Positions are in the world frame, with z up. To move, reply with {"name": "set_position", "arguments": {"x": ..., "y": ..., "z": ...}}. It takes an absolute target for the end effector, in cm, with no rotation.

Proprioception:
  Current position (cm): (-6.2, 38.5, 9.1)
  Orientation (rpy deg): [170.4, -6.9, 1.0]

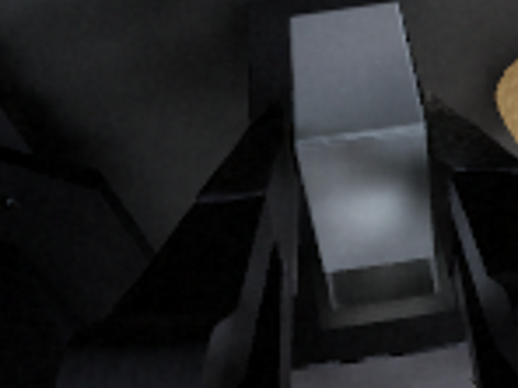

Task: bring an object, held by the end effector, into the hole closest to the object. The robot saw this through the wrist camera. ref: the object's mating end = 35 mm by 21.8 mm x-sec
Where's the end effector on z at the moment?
9.1
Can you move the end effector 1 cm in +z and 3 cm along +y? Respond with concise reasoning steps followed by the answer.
Now at (-6.2, 38.5, 9.1)
Move by (0.0, 3.0, 1.0)
x: -6.2 + 0.0 = -6.2
y: 38.5 + 3.0 = 41.5
z: 9.1 + 1.0 = 10.1
So: {"name": "set_position", "arguments": {"x": -6.2, "y": 41.5, "z": 10.1}}
